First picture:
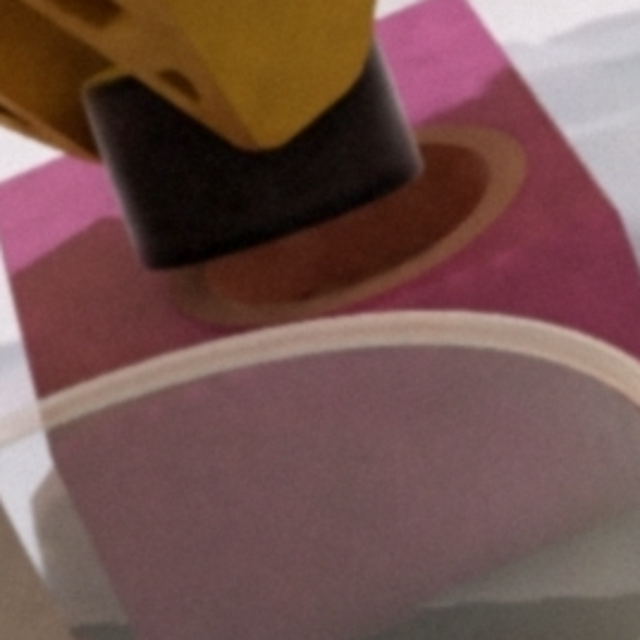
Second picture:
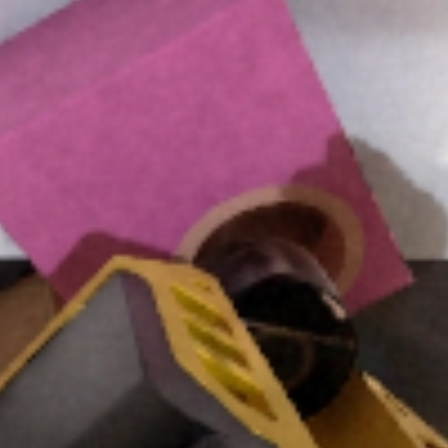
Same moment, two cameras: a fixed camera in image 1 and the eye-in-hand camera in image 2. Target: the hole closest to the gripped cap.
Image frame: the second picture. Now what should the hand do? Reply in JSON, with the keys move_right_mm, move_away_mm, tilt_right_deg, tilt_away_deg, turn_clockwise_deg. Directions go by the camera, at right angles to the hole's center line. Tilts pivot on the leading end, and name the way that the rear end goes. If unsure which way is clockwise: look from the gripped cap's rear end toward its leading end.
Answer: {"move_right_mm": 5.6, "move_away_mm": -4.0, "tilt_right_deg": -2, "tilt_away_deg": 16, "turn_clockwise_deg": 0}
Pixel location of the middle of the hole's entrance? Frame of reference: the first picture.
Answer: (346, 222)
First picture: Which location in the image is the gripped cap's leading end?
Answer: (282, 218)
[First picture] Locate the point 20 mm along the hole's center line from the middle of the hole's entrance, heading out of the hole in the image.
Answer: (277, 52)
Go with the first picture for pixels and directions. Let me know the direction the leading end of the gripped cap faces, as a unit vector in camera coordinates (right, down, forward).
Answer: [0.33, 0.92, 0.19]
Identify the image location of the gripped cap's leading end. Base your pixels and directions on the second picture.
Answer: (253, 307)
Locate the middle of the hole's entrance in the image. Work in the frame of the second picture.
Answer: (268, 267)
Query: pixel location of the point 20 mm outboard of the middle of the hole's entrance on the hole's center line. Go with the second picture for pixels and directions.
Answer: (298, 339)
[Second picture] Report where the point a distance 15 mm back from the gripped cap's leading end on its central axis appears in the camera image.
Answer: (270, 346)
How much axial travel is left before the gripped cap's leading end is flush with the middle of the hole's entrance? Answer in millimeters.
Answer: 4.6 mm
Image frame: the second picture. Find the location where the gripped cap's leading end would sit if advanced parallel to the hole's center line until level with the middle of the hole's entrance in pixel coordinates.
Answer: (247, 291)
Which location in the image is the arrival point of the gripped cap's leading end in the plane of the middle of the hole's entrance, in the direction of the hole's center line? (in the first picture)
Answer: (298, 256)
